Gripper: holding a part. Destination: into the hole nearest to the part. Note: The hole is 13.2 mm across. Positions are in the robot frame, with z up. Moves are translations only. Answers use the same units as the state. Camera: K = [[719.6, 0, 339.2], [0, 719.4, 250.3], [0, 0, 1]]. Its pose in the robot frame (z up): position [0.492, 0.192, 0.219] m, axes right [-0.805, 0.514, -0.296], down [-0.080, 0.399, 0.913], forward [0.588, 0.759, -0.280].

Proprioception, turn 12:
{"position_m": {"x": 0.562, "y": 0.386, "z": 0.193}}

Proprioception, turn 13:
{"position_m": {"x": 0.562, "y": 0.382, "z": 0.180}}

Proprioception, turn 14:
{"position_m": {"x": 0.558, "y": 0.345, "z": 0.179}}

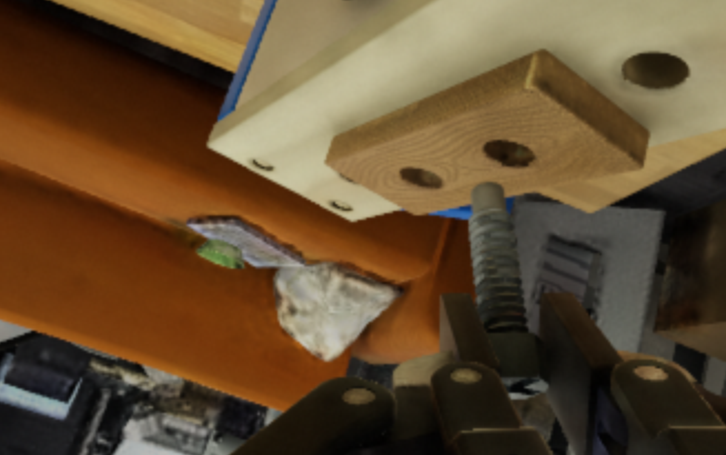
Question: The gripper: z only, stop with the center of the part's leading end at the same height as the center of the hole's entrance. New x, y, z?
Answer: {"x": 0.558, "y": 0.345, "z": 0.168}
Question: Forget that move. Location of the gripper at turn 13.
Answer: {"x": 0.562, "y": 0.382, "z": 0.180}
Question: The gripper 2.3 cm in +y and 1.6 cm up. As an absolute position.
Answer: {"x": 0.558, "y": 0.368, "z": 0.195}
